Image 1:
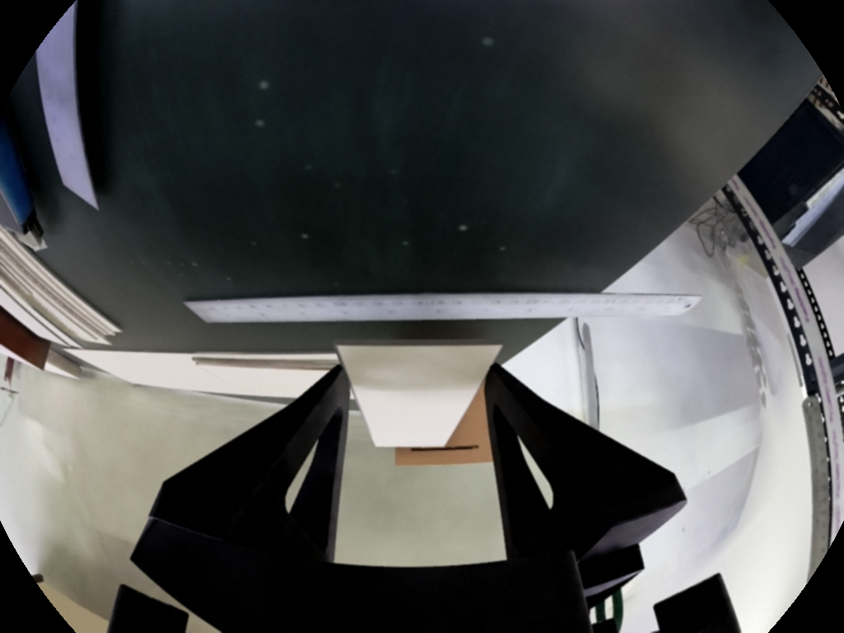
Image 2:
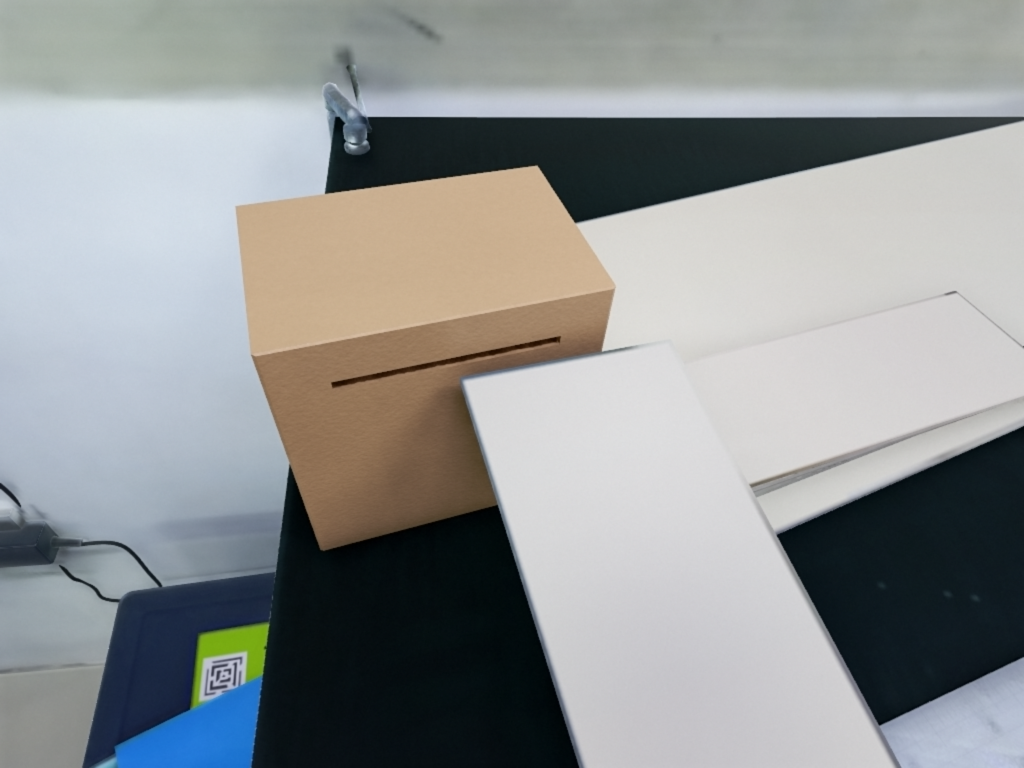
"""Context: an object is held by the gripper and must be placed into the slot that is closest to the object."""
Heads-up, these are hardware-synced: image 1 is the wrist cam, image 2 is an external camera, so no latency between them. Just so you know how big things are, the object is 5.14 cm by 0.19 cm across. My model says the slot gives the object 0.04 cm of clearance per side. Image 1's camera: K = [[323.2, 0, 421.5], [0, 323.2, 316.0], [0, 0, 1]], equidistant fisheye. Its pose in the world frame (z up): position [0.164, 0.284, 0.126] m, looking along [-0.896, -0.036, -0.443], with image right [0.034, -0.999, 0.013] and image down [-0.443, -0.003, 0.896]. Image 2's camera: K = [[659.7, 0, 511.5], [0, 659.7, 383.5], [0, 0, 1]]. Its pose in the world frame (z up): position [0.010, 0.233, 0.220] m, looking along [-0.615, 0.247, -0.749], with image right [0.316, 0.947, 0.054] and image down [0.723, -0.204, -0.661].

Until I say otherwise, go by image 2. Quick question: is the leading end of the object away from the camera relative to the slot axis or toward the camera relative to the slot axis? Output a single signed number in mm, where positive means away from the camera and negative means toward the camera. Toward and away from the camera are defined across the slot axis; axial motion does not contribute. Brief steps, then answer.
Leading end at x=568, y=358, slot at x=451, y=362
Gap along the axis ≈ 4.2 mm
Pushed straight in, it lands at x=561, y=346
Its miss has a component of 30.4 px away from the camera
Scale that way ≈ 2.84 px/mm
Offset = 30.4 / 2.84 = 10.7 mm
Answer: 10.7

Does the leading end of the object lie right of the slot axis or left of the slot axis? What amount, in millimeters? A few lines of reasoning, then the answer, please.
Leading end at x=568, y=358, slot at x=451, y=362
Gap along the axis ≈ 4.2 mm
Pushed straight in, it lands at x=561, y=346
Its miss has a component of 107.5 px right
Scale that way ≈ 4.38 px/mm
Offset = 107.5 / 4.38 = 24.5 mm
Answer: Right, 24.5 mm

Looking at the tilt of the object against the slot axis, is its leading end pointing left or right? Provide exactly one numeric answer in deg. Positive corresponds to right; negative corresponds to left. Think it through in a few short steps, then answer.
Leading end at x=568, y=358
50 mm back along its center line: x=655, y=563
If it were straight, that would be at x=668, y=548
The difference has a component of 15.6 px left
At about 5.34 px/mm, that's 15.6 / 5.34 = 2.9 mm
Its rear end leans asin(2.9 / 50) = 3° that way, so its leading end points right
Answer: 3

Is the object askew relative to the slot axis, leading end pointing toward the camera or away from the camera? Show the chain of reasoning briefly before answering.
Leading end at x=568, y=358
50 mm back along its center line: x=655, y=563
If it were straight, that would be at x=668, y=548
The difference has a component of 10.8 px away from the camera
At about 1.92 px/mm, that's 10.8 / 1.92 = 5.6 mm
Its rear end leans asin(5.6 / 50) = 6° that way, so its leading end points toward the camera
Answer: Toward
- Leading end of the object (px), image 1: x=410, y=445
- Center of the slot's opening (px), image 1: x=445, y=448
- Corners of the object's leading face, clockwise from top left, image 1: x=375, y=444, x=444, y=444, x=444, y=446, x=375, y=446
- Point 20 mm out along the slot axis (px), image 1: x=448, y=446
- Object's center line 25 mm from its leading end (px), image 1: x=410, y=439
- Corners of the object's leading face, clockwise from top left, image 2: x=460, y=377, x=669, y=336, x=667, y=341, x=459, y=382
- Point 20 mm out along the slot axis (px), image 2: x=476, y=431
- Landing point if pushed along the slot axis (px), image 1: x=410, y=446

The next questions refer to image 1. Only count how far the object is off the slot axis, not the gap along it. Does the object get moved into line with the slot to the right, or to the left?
right

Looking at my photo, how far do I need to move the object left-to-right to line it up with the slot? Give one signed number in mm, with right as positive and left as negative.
+26.7 mm
